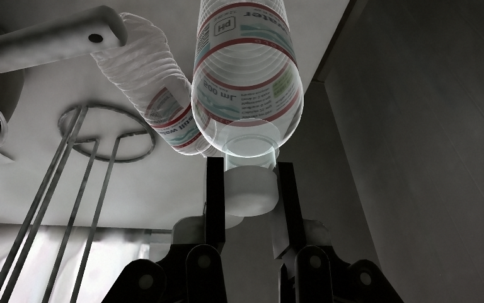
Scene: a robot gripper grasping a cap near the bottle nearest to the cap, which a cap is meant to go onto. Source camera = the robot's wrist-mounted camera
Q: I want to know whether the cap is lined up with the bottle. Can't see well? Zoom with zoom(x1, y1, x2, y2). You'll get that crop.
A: zoom(170, 90, 300, 220)
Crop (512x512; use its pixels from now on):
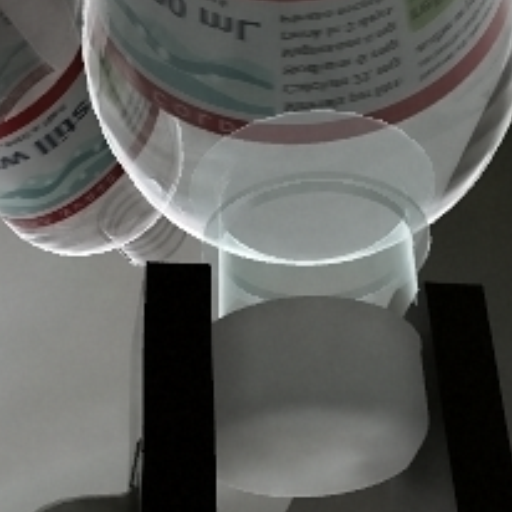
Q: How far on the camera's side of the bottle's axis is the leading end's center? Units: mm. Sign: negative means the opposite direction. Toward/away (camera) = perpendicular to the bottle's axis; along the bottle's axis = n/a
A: 0
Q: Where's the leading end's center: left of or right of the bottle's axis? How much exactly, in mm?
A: left, 2 mm
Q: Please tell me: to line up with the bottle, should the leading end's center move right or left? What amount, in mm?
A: right, 2 mm
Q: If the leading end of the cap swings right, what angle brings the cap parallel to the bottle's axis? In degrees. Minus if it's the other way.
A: 0.6
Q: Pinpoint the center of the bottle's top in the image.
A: [315, 253]
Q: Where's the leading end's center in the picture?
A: [304, 361]
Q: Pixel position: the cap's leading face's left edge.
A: [186, 369]
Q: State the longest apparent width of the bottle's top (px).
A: 230 px
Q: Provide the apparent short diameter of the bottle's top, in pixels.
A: 134 px
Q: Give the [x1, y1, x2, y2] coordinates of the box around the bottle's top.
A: [200, 179, 429, 315]
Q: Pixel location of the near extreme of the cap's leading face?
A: [299, 296]
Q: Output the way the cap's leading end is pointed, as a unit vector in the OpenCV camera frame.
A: [-0.05, -0.80, 0.59]
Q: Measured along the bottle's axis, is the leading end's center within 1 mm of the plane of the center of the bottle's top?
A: no
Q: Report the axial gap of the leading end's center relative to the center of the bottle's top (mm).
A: 15 mm
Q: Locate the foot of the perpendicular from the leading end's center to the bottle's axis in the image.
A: [322, 359]
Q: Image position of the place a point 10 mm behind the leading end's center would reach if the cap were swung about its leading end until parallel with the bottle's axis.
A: [308, 440]
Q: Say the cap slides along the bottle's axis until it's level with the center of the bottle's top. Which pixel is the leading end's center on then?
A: [298, 255]
